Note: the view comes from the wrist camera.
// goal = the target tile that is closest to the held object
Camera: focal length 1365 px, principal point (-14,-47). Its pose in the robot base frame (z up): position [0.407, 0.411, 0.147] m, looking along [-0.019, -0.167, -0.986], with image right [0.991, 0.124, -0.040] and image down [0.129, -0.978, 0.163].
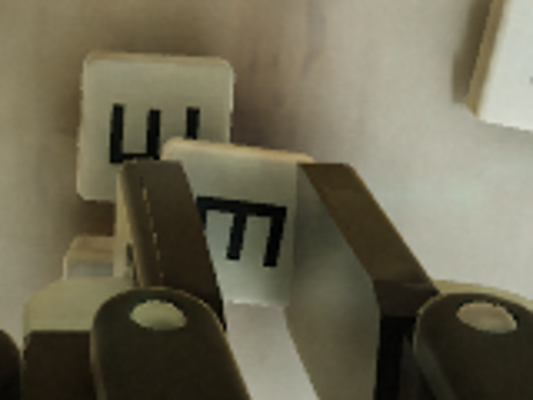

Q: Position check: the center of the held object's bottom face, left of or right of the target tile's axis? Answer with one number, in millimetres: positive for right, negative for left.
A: 5.3
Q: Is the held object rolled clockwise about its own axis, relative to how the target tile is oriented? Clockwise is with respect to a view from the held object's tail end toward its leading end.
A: Yes
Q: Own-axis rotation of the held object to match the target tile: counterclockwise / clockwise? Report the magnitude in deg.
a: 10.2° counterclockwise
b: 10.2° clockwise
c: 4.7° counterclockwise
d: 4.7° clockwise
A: c
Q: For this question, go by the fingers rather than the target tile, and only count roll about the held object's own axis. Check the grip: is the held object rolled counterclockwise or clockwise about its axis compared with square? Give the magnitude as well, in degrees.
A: Clockwise, 6.4°
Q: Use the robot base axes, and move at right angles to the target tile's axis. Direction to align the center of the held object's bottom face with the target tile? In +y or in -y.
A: +y
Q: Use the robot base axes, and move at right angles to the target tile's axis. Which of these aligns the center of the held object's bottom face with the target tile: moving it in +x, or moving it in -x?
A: -x
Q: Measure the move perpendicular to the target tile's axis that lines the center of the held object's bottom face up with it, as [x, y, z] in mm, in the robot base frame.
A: [-9.8, 7.9, 0.0]
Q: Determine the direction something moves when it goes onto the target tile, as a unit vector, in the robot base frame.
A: [0.00, 0.00, -1.00]
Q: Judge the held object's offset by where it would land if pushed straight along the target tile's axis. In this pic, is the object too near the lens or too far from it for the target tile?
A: Too far
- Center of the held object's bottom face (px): (227,216)
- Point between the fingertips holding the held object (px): (228,232)
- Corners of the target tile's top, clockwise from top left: (84,57), (237,65), (225,211), (75,202)
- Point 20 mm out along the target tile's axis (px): (170,187)
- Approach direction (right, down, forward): [0.04, -0.16, 0.99]
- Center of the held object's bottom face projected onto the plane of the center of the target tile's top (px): (222,203)
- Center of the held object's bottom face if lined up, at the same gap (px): (158,145)
